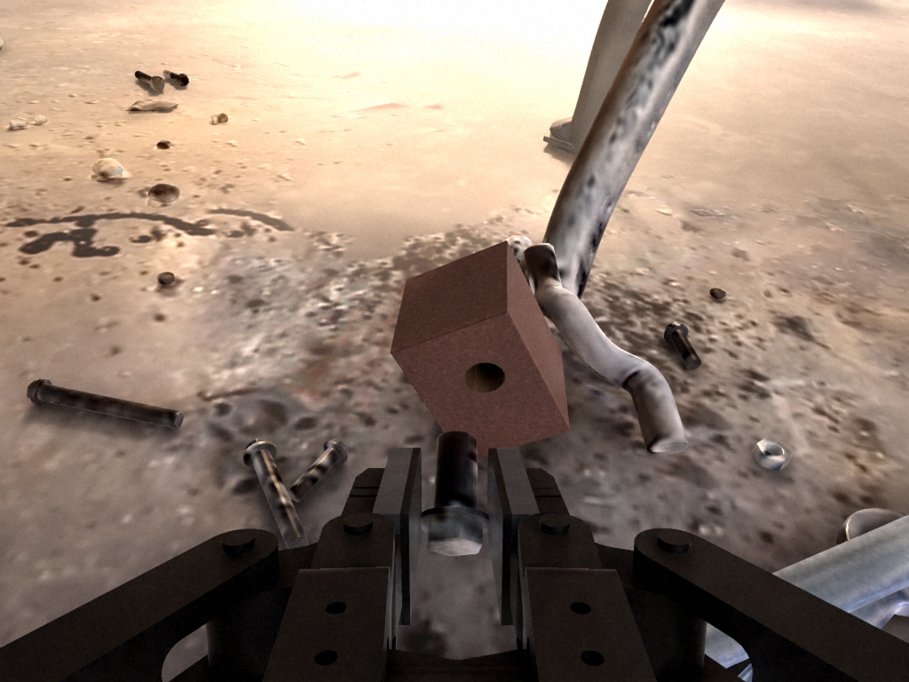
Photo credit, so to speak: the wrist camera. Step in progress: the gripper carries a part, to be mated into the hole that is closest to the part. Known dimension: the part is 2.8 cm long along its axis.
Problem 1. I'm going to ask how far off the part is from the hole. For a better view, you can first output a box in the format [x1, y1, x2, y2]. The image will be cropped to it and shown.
[280, 300, 630, 650]
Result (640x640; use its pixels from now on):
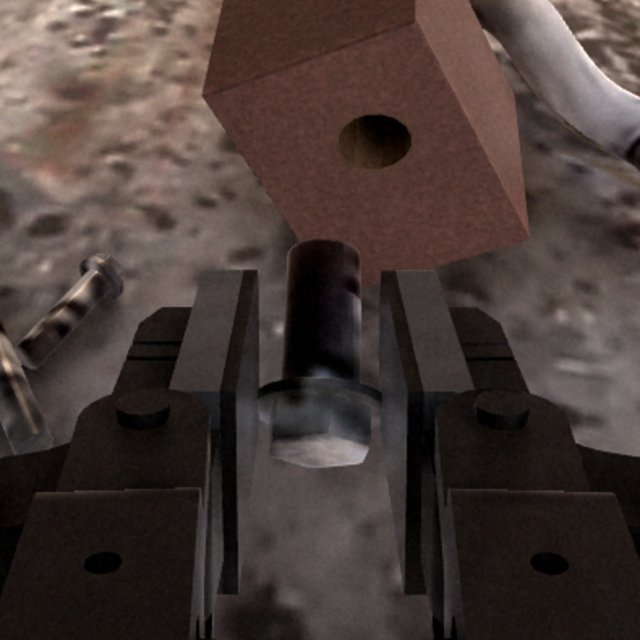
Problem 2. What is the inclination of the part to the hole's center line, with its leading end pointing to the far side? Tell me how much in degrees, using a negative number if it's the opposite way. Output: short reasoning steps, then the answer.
Leading end at [324, 254]
20 mm back along its center line: [317, 393]
If it were straight, that would be at [315, 369]
The difference has a component of 28.9 px to the far side
At about 5.05 px/mm, that's 28.9 / 5.05 = 5.7 mm
Its tail end leans asin(5.7 / 20) = 17° that way, so its leading end points to the near side
=> -17
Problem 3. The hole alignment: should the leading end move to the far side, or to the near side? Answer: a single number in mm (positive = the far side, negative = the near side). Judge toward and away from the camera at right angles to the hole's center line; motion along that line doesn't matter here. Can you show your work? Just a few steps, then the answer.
Leading end at [324, 254], hole at [374, 142]
Gap along the axis ≈ 27.3 mm
Pushed straight in, it lands at [334, 129]
Its miss has a component of 9.8 px to the near side
Scale that way ≈ 4.87 px/mm
Offset = 9.8 / 4.87 = 2.0 mm
=> 2.0
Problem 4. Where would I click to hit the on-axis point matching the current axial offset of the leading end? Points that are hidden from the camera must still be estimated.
[369, 268]
